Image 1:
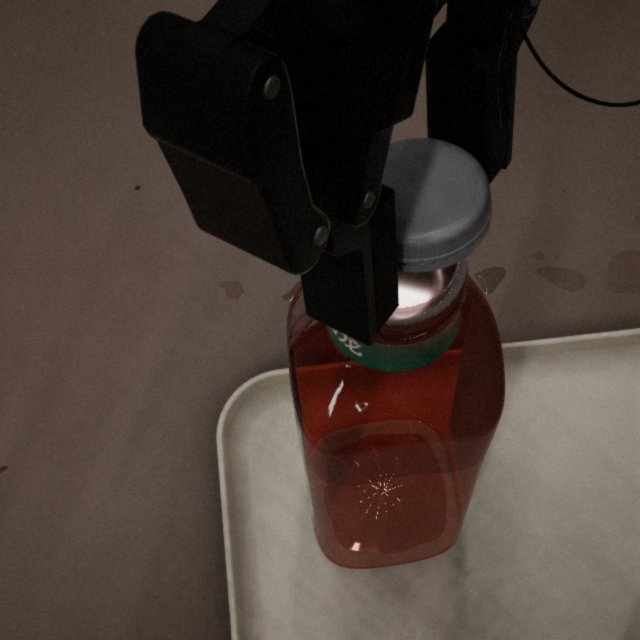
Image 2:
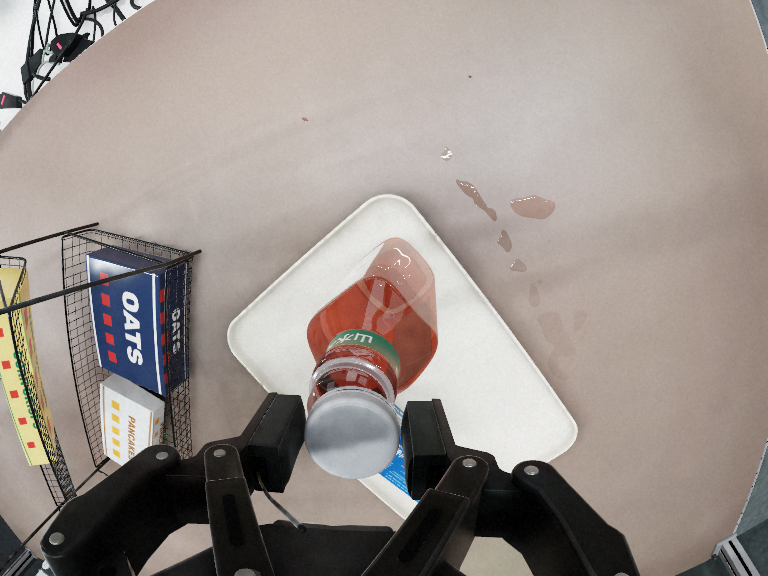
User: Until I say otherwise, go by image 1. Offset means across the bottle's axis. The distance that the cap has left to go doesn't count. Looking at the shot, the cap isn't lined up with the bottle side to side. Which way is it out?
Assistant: Right
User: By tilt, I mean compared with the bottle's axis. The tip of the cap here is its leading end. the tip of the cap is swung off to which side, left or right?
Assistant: right
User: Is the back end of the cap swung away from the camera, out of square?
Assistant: Yes
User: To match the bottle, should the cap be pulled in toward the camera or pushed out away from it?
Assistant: Pulled in
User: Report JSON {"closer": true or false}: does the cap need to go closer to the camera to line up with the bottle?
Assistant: {"closer": true}
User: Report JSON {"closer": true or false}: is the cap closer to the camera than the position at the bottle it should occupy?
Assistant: {"closer": false}
